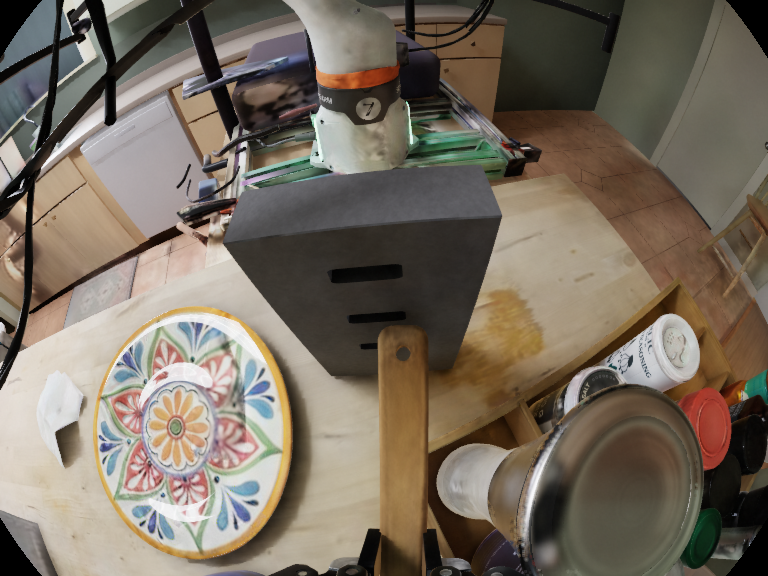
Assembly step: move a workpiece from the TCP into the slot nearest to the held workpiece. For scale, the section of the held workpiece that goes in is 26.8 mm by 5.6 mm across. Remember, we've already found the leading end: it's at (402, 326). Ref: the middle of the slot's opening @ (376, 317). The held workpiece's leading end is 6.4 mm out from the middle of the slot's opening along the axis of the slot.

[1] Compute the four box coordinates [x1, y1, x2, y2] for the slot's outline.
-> [345, 310, 406, 324]
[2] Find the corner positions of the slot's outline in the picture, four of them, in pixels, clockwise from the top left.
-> (345, 315), (405, 310), (406, 320), (349, 324)
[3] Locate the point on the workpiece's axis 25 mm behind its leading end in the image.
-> (403, 372)
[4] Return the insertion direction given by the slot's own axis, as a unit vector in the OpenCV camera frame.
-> [-0.03, -0.85, 0.53]
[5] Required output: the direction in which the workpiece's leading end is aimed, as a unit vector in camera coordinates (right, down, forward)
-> [0.01, -0.91, 0.41]
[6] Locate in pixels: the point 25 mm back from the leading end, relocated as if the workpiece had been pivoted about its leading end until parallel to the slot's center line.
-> (405, 370)
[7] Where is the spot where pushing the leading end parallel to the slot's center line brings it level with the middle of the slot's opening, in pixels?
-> (402, 316)
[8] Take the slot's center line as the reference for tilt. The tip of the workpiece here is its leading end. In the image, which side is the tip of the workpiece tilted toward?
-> Right
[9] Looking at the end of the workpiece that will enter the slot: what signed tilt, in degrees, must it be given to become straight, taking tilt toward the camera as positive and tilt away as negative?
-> -8°
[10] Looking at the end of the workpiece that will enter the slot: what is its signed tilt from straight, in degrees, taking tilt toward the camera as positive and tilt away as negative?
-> 8°
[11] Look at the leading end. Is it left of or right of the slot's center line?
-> Right
